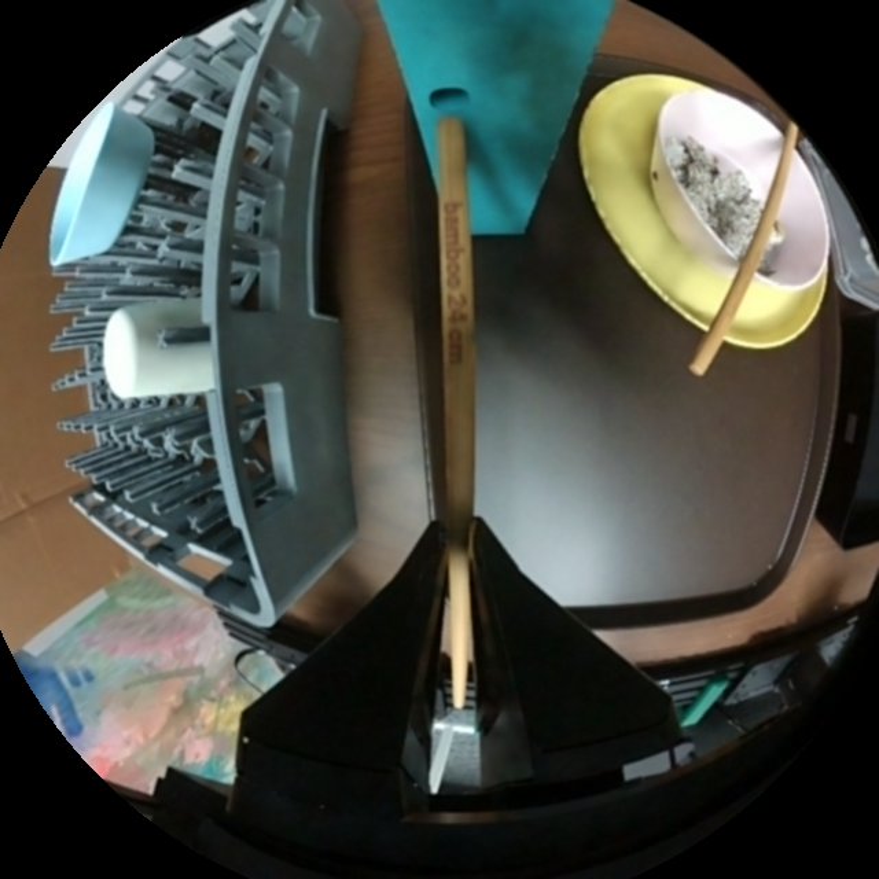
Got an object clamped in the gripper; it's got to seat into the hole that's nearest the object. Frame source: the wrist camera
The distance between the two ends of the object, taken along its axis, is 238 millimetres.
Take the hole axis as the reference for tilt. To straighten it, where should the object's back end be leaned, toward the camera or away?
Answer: It should be leaned toward the camera.

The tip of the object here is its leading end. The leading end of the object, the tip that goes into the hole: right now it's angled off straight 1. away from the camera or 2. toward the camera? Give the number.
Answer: 2

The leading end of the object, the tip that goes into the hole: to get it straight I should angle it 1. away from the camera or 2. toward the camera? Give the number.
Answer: 1

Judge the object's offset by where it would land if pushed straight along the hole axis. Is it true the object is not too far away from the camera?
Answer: No
